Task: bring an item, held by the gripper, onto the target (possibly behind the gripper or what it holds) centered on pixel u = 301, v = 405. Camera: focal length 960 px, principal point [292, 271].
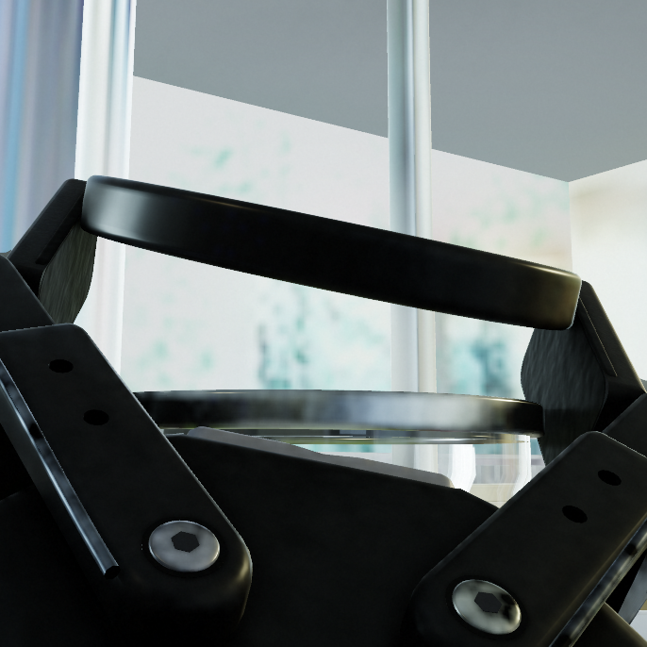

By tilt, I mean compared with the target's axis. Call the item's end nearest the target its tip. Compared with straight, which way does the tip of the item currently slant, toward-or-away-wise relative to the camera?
Away from the camera

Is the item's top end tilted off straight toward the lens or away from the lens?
Toward the lens, 13 degrees.

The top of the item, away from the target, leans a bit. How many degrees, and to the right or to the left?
11° to the right

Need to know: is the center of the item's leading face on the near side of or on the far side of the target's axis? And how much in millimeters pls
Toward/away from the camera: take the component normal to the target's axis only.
Hard to tell from this view: somewhere between 6.0 mm to the near side and 6.0 mm to the far side. A closer look or another angle would help.
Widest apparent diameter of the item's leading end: 503 px
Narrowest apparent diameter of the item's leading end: 20 px
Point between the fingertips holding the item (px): [320, 253]
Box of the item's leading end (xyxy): [78, 228, 570, 332]
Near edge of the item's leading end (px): [311, 287]
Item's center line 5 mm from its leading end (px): [328, 248]
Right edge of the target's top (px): [539, 407]
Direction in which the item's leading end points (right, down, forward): [-0.20, 0.98, 0.04]
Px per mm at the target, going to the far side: 0.3
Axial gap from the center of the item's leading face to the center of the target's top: 21.4 mm
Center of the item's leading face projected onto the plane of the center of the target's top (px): [322, 406]
